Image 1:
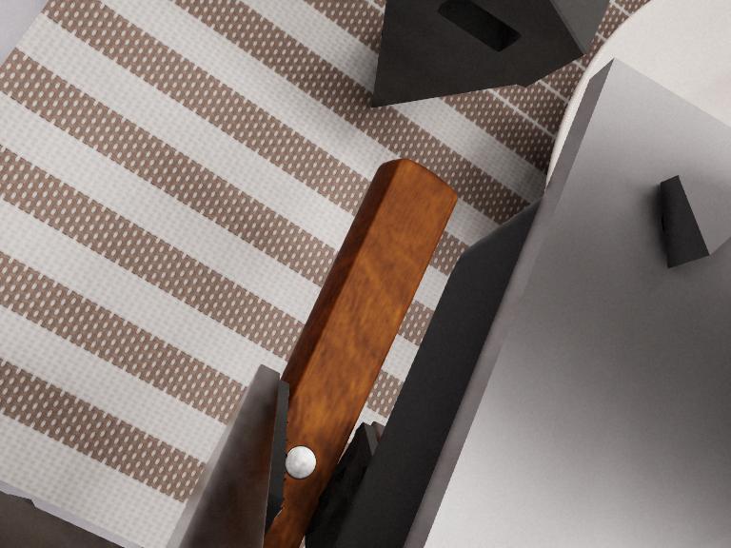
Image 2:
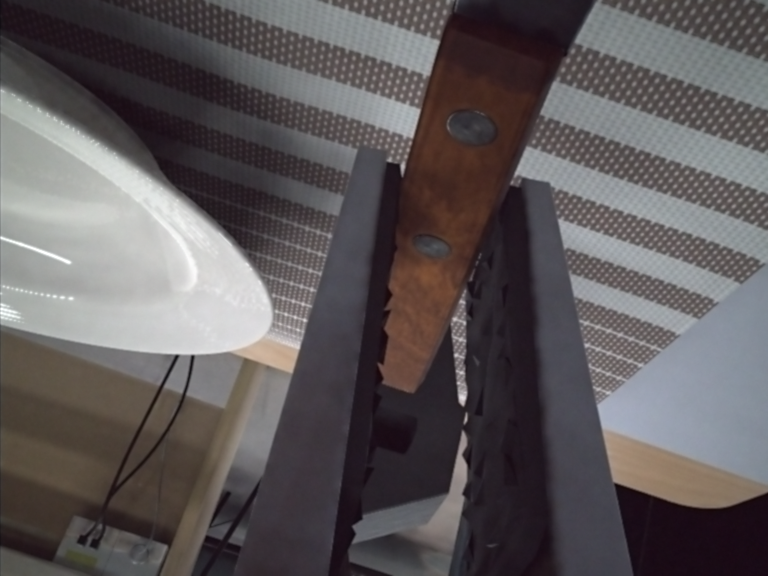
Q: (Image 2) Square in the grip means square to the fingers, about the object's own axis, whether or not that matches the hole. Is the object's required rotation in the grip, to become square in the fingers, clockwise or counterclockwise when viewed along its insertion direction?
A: Counterclockwise
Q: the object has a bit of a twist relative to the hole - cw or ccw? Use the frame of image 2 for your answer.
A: cw
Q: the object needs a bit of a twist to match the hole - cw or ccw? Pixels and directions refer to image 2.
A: ccw
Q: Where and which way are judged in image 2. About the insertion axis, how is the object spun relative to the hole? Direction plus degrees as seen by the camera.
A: CW 3°
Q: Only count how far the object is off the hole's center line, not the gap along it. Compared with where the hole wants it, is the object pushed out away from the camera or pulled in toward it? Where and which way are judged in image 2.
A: Pushed out
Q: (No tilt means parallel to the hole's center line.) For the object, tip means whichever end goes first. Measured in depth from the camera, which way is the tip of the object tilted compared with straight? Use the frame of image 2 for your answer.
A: Away from the camera
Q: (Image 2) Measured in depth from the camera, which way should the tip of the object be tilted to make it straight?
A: Toward the camera
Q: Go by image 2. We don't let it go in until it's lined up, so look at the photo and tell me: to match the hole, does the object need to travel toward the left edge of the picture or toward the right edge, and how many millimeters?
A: Toward the right edge, 2.7 mm
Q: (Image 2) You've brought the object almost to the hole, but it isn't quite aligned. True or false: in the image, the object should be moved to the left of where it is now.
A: False
